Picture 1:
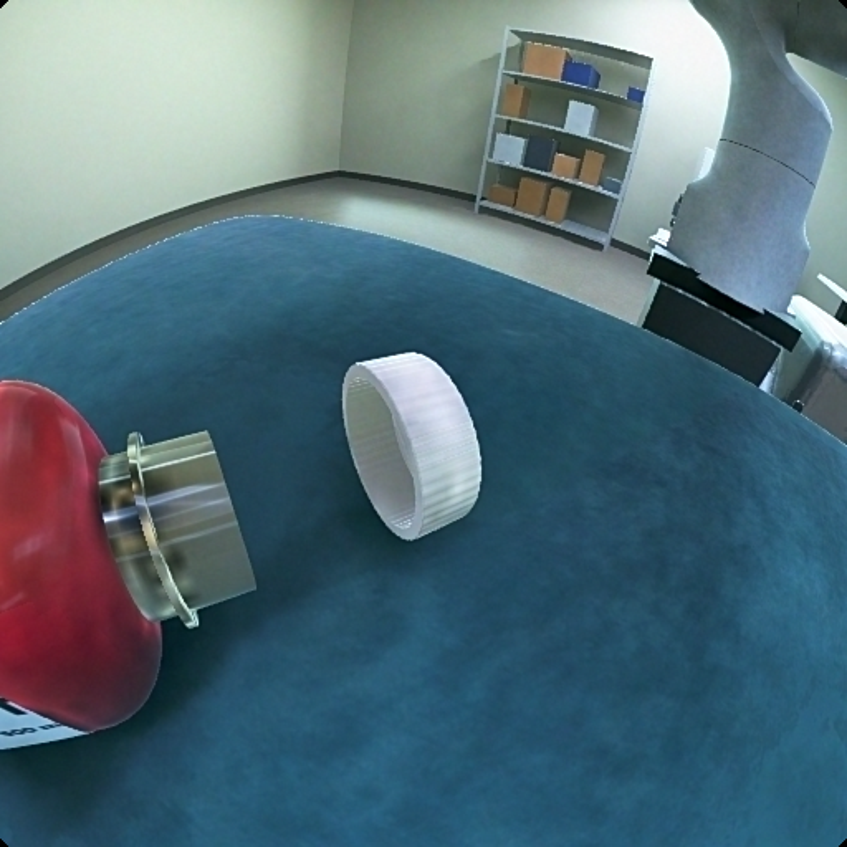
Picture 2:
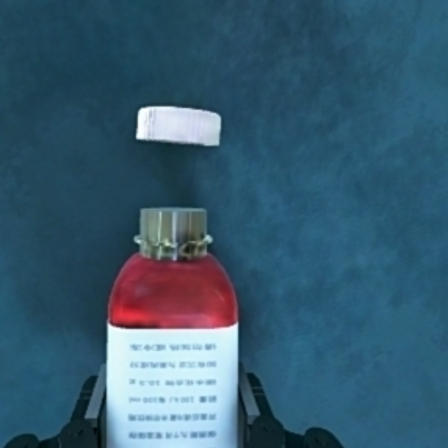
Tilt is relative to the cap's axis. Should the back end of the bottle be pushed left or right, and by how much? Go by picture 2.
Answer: Left, 4°
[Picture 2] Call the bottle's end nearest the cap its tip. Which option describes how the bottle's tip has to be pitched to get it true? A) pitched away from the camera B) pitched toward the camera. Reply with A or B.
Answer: B
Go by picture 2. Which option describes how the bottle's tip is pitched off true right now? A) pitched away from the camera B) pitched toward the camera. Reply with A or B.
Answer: A
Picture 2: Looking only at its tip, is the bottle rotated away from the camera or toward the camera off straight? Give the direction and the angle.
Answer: Away from the camera, 7°
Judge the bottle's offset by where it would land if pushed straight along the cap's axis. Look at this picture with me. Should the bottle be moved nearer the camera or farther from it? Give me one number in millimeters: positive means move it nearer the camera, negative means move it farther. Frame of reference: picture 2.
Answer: +2.0 mm
